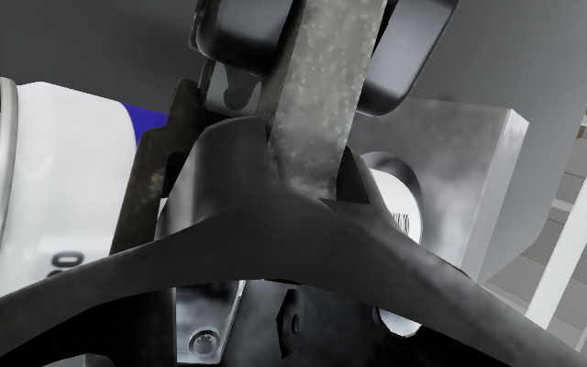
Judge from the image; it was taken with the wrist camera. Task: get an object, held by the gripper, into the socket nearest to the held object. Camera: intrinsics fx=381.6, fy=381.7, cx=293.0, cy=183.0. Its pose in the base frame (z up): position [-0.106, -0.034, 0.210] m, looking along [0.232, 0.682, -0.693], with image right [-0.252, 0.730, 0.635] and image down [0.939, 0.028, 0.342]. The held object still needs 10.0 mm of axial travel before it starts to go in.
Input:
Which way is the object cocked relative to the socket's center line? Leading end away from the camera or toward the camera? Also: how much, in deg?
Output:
1° toward

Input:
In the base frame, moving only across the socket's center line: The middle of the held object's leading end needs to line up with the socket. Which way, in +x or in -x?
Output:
-x

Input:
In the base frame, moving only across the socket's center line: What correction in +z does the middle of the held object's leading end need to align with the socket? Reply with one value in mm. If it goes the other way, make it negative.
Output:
-12

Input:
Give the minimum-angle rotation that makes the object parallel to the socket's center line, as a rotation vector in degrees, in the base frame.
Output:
[-1, 0, 0]

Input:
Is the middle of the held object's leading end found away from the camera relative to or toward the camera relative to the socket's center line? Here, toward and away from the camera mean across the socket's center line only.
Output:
toward

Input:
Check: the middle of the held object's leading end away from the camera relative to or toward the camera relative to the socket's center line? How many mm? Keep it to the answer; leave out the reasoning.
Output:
9 mm toward

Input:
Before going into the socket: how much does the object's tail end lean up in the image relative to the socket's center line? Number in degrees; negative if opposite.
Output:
1

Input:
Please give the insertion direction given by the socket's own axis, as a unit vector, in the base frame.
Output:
[0.09, 1.00, 0.00]

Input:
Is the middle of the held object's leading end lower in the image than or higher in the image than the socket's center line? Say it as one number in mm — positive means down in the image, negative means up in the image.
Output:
12

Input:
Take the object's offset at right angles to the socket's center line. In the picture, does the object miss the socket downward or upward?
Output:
It misses downward in the picture.

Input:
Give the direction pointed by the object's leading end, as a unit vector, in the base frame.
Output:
[0.10, 1.00, 0.02]

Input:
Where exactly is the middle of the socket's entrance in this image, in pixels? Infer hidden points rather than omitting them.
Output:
(372, 204)

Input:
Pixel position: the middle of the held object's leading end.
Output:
(373, 226)

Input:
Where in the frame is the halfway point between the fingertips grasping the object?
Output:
(182, 192)

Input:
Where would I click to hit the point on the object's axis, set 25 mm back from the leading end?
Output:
(344, 223)

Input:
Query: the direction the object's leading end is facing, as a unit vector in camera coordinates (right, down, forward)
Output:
[0.72, 0.13, 0.68]

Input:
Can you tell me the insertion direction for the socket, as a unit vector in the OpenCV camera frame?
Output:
[0.71, 0.11, 0.70]

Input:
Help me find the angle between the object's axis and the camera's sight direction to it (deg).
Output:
34

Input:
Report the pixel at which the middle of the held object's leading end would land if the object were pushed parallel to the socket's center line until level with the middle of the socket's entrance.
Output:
(383, 226)
